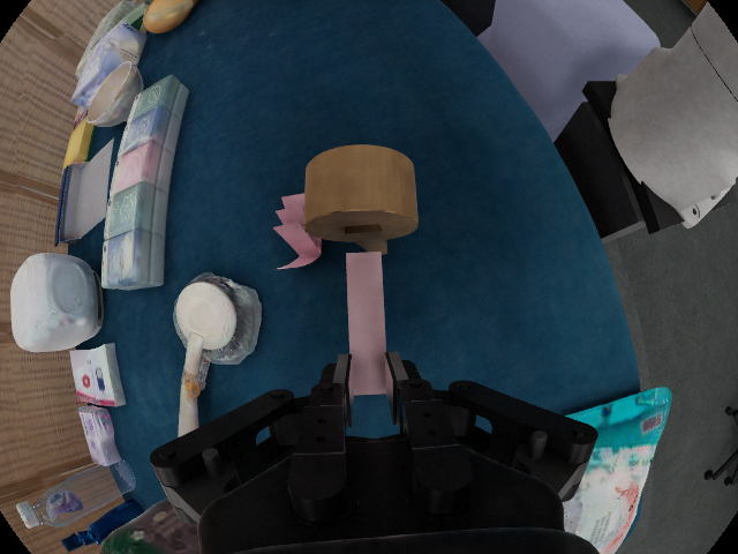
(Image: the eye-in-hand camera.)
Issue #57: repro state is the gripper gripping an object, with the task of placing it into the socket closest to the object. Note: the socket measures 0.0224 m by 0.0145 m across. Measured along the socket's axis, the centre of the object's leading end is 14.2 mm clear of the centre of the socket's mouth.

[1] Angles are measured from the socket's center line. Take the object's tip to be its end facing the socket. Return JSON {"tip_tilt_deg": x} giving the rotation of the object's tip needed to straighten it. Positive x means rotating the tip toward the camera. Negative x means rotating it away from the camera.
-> {"tip_tilt_deg": 4}
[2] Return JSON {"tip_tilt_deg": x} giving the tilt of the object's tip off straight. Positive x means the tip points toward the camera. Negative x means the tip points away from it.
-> {"tip_tilt_deg": -4}
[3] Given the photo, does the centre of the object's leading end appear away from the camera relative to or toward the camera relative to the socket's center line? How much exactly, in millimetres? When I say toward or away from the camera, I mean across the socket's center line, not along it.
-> Unclear from this view: probably between 0.0 mm and 10.0 mm away. A closer look or another angle would help.
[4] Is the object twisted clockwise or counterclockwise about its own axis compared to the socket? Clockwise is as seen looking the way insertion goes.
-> Clockwise
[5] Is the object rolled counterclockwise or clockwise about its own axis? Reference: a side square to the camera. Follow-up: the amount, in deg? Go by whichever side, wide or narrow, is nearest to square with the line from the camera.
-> 0°
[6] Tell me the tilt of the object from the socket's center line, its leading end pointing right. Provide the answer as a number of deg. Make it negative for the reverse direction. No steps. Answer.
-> -1
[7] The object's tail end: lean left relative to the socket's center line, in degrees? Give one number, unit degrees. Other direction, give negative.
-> -1
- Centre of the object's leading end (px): (363, 254)
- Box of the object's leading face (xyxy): [346, 251, 381, 258]
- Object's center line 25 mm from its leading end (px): (365, 300)
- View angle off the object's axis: 75°
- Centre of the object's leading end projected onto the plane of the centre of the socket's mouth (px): (363, 230)
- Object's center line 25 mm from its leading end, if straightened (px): (364, 300)
